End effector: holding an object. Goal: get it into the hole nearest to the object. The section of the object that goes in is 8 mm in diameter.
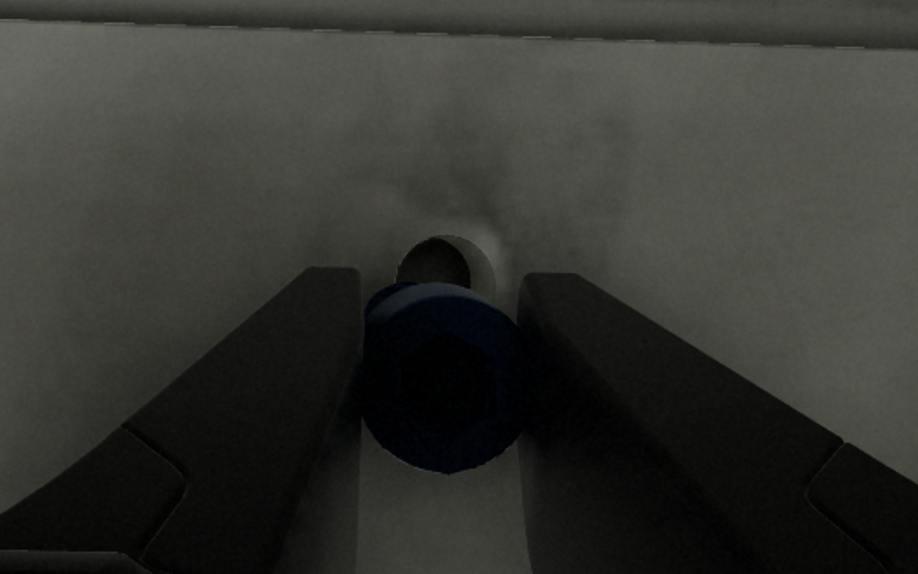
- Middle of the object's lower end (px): (405,326)
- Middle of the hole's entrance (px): (445,286)
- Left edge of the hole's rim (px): (395,286)
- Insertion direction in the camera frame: [-0.07, 0.01, 1.00]
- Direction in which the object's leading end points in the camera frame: [-0.06, -0.07, 1.00]
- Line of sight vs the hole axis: 8°
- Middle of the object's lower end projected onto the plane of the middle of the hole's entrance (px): (403,325)
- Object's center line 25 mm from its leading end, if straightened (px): (444,347)
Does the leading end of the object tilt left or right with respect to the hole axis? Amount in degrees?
0°
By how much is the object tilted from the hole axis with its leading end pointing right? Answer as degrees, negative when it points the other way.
0
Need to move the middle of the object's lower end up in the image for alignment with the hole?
Yes
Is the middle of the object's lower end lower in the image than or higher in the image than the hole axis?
Lower
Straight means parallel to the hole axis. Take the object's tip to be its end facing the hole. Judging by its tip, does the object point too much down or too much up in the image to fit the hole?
up
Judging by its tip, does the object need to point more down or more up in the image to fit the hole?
down
